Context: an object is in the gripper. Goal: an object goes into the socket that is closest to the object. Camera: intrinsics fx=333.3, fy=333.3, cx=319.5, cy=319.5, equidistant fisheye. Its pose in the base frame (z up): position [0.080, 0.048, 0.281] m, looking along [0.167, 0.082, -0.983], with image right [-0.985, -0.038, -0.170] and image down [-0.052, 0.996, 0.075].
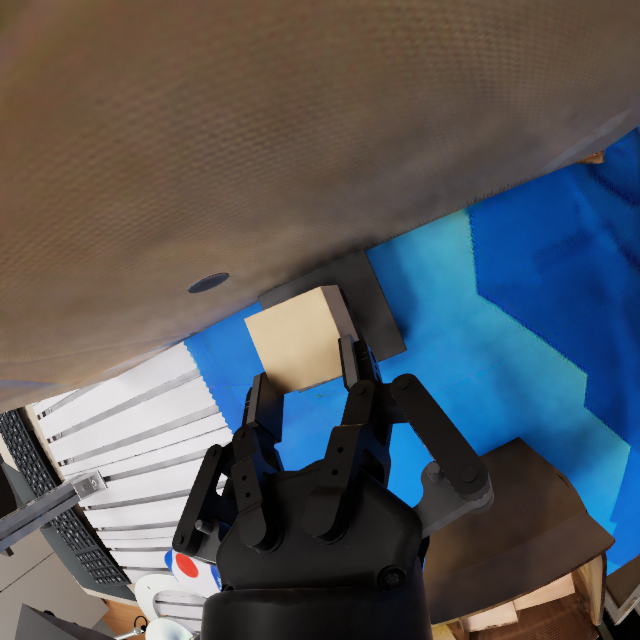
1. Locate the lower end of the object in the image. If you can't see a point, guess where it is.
(318, 331)

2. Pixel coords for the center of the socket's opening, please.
(324, 332)

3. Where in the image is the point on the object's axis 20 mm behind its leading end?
(310, 335)

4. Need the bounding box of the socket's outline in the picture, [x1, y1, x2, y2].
[281, 288, 369, 375]

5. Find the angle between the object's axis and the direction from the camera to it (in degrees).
16

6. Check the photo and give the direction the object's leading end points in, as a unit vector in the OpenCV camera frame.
[0.23, -0.12, 0.97]

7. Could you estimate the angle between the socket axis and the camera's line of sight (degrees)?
11

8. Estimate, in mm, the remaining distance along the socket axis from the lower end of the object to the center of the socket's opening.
Hard to tell when looking along the axis: about 9 to 35 mm. A side view would settle it.

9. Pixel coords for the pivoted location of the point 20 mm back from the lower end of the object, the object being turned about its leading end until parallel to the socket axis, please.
(312, 334)

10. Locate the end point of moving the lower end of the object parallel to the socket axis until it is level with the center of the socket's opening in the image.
(322, 328)

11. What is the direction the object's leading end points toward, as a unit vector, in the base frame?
[-0.06, -0.05, -1.00]

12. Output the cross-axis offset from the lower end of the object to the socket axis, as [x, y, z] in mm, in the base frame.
[-1.8, 3.2, 0.0]

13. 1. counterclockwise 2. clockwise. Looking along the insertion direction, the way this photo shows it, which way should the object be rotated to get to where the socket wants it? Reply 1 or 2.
1

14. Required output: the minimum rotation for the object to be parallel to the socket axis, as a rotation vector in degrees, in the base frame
[3, -4, 0]

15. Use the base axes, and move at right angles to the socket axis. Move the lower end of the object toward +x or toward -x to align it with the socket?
-x

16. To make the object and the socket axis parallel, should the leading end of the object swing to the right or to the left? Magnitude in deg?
4° left

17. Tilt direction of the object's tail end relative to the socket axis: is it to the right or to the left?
Left

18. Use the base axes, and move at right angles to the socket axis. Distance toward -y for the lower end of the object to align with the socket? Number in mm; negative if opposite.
-3

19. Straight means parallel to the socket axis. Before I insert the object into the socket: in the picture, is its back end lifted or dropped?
Dropped

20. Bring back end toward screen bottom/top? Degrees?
Toward screen top, 2°

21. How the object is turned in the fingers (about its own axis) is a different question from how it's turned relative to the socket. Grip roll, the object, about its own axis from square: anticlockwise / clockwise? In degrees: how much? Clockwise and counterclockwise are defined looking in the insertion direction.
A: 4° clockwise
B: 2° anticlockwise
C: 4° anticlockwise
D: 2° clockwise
A

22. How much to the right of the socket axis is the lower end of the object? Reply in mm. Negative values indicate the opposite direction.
-2

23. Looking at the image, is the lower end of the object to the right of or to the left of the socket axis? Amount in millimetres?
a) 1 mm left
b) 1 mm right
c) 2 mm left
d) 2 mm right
c

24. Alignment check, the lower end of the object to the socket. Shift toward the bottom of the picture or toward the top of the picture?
Down
